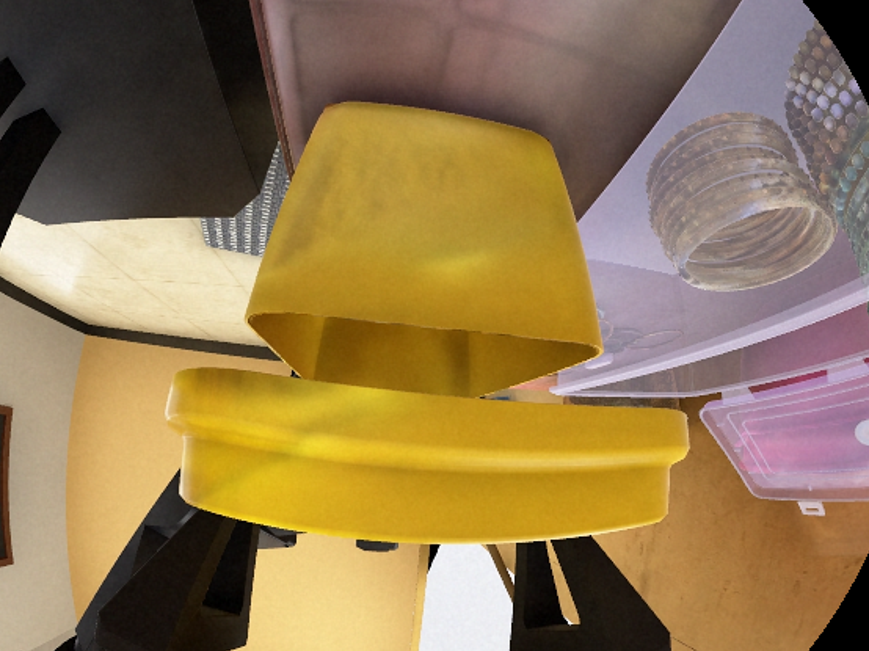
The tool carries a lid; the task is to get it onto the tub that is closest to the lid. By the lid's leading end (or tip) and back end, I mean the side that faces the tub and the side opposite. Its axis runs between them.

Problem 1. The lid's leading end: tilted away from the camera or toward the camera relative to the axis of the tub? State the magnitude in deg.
13° away

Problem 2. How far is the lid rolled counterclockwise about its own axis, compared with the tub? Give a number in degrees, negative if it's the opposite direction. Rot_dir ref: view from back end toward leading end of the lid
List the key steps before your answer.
Across its leading end, its midline runs from (252, 446) to (544, 472)
Matched to the tub, that would run from (253, 447) to (545, 472)
So it's rolled about 1° clockwise
=> -1

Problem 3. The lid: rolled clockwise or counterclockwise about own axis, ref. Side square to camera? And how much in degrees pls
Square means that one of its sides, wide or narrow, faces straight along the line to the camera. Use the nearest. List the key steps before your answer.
Across its leading end, its midline runs from (252, 446) to (544, 472)
Square to the camera, that would run from (259, 450) to (553, 469)
So it's rolled about 8° clockwise
=> 8° clockwise

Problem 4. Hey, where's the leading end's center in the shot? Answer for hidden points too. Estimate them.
(405, 467)

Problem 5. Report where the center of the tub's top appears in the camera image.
(405, 377)

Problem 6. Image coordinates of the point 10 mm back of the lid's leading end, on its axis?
(403, 501)

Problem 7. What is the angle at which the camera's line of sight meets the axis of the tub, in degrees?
81

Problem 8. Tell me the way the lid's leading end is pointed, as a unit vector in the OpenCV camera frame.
[0.08, -0.86, 0.50]

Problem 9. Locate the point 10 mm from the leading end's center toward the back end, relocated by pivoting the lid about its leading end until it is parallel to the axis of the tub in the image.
(403, 501)

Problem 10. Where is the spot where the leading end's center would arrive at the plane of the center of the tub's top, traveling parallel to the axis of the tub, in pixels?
(412, 367)
